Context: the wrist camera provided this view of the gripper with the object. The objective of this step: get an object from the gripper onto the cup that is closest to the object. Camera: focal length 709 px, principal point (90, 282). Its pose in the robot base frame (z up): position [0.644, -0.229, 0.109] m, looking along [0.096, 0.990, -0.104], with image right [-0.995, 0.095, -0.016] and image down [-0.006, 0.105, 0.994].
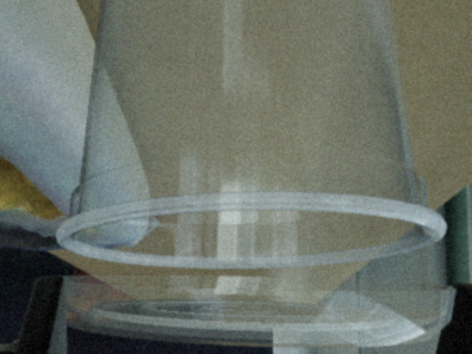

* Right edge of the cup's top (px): (439, 243)
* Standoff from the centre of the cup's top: 8.7 mm
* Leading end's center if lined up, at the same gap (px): (240, 281)
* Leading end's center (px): (240, 280)

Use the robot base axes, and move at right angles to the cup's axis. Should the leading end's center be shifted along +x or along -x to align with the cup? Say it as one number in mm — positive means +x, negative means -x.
-0.2

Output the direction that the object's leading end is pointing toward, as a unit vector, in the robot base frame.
[-0.02, -0.14, -0.99]
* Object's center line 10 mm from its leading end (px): (239, 320)

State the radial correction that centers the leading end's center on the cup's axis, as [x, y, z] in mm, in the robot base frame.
[-0.2, 0.6, 0.0]

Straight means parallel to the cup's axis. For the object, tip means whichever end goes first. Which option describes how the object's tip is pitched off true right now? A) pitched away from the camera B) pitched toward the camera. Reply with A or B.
B

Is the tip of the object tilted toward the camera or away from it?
toward
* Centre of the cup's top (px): (240, 246)

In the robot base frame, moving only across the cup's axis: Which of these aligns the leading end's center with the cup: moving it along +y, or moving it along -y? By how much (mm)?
0.6 mm +y
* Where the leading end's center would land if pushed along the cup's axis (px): (239, 246)
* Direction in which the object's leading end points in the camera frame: [0.02, -1.00, -0.04]

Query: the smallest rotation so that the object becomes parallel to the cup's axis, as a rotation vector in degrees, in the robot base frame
[8, -1, 0]
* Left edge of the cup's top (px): (61, 249)

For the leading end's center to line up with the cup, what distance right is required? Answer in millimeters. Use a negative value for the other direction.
0.1
